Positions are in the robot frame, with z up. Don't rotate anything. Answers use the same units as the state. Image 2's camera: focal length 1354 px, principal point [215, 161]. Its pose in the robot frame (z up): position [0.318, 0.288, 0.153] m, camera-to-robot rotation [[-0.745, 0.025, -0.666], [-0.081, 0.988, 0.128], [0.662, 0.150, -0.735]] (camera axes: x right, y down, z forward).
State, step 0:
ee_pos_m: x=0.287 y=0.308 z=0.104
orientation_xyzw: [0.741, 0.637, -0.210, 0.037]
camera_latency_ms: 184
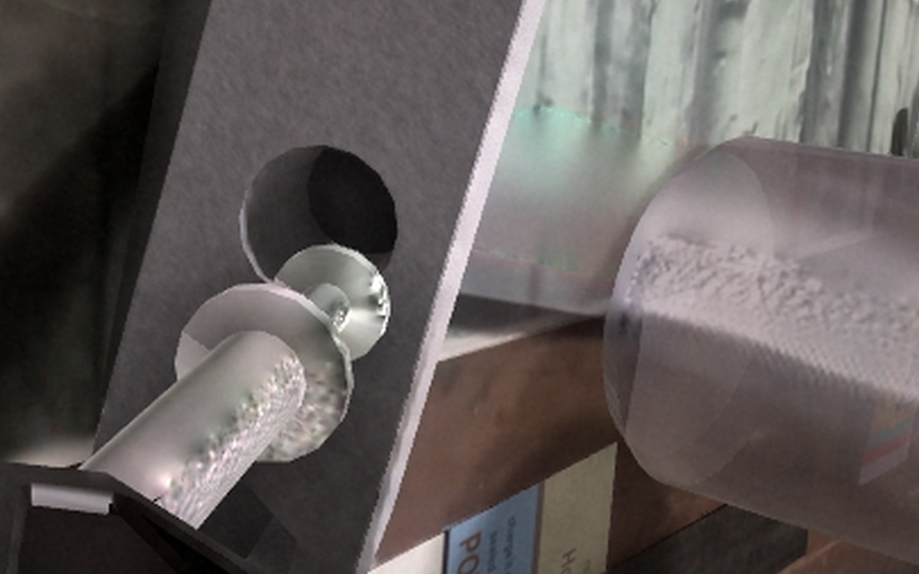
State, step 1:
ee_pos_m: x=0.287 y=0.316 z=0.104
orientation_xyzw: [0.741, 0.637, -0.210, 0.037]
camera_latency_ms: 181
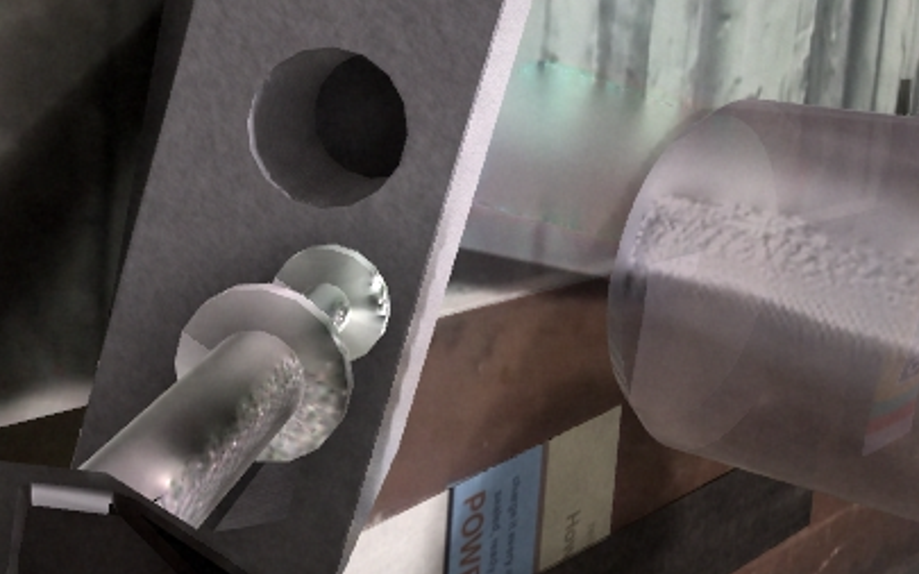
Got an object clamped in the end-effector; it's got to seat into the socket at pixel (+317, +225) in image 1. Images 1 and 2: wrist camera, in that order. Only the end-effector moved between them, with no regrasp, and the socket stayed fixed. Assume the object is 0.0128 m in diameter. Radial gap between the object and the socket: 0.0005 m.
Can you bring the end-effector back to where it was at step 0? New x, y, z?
x=0.287 y=0.308 z=0.104
